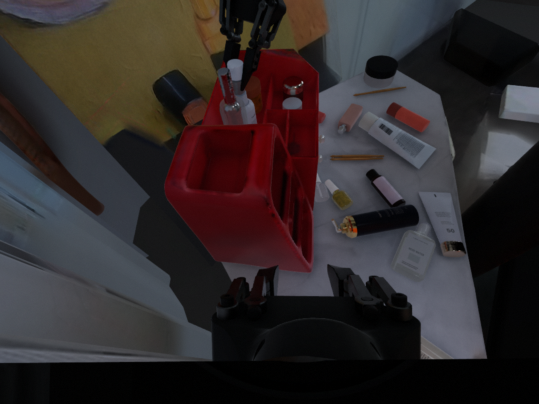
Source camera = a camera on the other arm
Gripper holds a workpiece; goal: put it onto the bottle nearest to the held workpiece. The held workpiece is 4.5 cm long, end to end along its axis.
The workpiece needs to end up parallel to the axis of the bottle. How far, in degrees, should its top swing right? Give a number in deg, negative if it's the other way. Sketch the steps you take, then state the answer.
Lower end at [237, 90]
30 mm back along its center line: [235, 72]
If it were straight, that would be at [233, 73]
The difference has a component of 2.7 px right
At about 0.67 px/mm, that's 2.7 / 0.67 = 4.0 mm
Its top leans asin(4.0 / 30) = 8° that way, so its lower end points left
Answer: -8
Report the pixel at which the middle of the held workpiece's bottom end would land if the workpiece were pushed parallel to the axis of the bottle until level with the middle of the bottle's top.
[237, 94]
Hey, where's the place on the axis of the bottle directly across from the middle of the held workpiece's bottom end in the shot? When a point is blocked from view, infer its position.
[239, 89]
